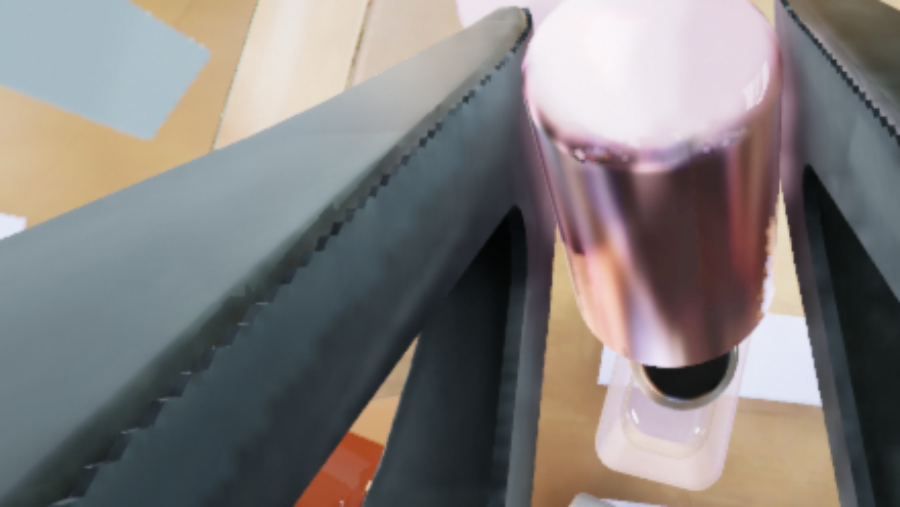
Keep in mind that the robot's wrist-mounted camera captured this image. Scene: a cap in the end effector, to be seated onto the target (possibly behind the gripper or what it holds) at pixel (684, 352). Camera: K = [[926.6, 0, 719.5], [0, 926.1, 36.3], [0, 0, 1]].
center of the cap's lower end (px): (675, 273)
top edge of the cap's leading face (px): (680, 190)
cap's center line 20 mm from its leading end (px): (660, 139)
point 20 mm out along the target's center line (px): (686, 353)
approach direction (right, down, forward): [-0.04, 0.32, 0.95]
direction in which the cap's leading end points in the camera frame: [0.03, 0.71, 0.70]
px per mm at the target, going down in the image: 8.5

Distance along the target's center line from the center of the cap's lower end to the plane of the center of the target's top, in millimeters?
Can't tell exactly when looking along the axis: probably 22 to 35 mm. A look from the side would help.
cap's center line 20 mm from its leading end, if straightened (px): (675, 252)
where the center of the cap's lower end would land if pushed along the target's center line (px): (676, 292)

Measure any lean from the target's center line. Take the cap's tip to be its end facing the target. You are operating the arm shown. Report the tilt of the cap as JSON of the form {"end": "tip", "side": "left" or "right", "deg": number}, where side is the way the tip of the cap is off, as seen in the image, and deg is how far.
{"end": "tip", "side": "right", "deg": 4}

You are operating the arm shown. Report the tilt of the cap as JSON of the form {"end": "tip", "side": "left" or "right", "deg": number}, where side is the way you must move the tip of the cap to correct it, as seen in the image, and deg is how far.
{"end": "tip", "side": "left", "deg": 4}

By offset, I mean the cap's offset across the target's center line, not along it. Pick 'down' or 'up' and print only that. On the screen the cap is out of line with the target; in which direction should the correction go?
down

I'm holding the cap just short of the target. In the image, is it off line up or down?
up

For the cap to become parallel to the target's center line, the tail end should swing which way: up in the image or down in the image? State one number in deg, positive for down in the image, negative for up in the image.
27
